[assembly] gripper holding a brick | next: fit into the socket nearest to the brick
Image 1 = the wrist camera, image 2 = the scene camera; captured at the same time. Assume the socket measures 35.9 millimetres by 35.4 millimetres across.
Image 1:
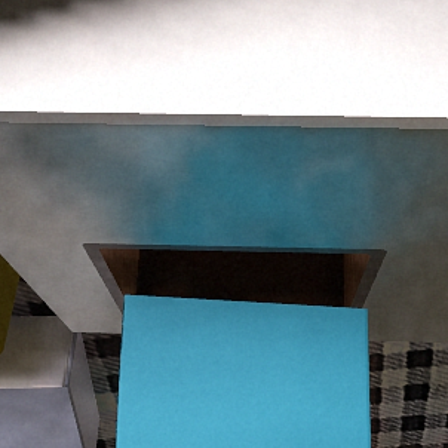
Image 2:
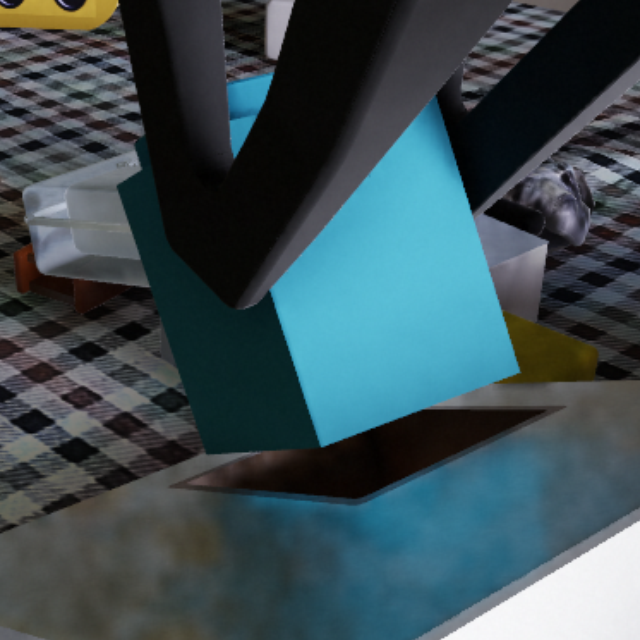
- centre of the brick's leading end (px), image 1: (233, 317)
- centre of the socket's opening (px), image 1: (236, 290)
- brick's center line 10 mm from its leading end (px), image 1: (231, 387)
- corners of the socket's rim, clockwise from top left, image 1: (94, 247), (370, 254), (347, 323), (135, 317)
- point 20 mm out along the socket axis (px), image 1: (230, 427)
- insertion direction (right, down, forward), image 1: [0.04, -0.93, 0.37]
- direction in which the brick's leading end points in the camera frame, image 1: [0.03, -0.96, 0.27]
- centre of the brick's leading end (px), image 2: (357, 416)
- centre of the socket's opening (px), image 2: (363, 447)
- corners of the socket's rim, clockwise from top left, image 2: (181, 484), (366, 409), (552, 408), (359, 499)
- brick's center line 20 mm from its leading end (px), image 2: (314, 271)
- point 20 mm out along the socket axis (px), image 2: (330, 300)
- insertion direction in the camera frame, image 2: [0.22, 0.96, 0.16]
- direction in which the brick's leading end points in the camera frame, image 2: [0.29, 0.95, 0.07]
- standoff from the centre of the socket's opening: 4.2 mm
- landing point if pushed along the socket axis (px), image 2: (364, 446)
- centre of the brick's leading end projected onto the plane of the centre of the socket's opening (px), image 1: (234, 290)
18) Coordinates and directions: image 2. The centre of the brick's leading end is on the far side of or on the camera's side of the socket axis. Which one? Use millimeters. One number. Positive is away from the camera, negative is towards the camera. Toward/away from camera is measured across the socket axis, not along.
0.2
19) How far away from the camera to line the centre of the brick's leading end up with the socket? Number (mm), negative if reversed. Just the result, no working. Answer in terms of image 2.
-0.2
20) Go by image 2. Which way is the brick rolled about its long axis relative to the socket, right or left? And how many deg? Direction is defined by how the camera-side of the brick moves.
8 degrees left
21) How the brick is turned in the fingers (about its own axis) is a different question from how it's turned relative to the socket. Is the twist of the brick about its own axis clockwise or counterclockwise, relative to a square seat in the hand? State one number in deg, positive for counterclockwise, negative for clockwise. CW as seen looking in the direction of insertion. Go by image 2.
-7
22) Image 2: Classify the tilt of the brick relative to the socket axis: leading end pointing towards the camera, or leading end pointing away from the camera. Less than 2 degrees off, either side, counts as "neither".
towards
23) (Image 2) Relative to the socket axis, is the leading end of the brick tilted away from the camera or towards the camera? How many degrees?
5 degrees towards
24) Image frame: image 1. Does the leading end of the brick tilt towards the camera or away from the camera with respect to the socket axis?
towards
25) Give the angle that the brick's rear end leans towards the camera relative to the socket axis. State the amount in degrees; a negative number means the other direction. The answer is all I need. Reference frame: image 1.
-6
